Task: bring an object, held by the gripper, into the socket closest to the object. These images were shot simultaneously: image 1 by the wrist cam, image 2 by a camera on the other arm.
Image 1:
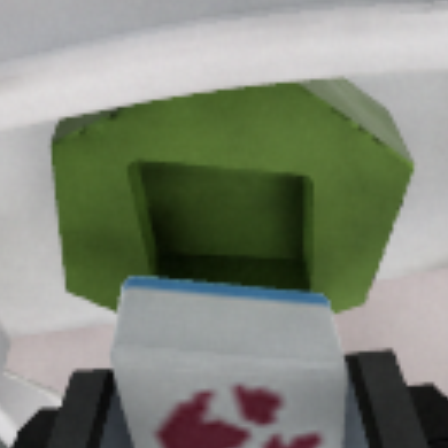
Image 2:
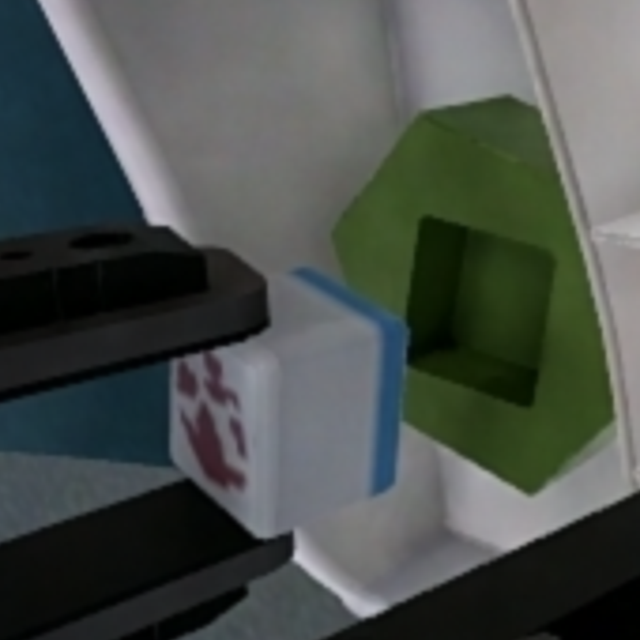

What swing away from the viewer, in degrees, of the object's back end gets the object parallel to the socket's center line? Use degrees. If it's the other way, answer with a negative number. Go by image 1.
+12
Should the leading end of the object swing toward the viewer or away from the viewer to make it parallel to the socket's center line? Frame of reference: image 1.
toward
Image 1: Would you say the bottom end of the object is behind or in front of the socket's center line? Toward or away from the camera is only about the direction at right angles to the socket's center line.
behind
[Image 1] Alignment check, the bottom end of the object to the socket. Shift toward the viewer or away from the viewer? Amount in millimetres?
3.2 mm toward
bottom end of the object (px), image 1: (234, 354)
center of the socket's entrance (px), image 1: (227, 235)
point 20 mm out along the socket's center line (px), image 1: (232, 317)
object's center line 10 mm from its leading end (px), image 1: (236, 397)
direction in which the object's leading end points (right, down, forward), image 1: [0.02, -0.52, 0.86]
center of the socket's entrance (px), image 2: (473, 310)
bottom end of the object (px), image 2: (355, 372)
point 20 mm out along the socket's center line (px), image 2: (370, 353)
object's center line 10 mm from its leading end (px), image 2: (282, 395)
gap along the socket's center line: 25.2 mm
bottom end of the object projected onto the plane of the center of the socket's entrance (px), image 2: (487, 316)
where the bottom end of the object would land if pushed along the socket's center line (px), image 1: (228, 247)
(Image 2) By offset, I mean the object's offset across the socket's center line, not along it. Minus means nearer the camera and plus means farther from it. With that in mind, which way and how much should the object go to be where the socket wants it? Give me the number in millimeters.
+2.6 mm
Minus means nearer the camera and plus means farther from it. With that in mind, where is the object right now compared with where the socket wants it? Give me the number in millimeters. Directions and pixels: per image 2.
-2.6 mm
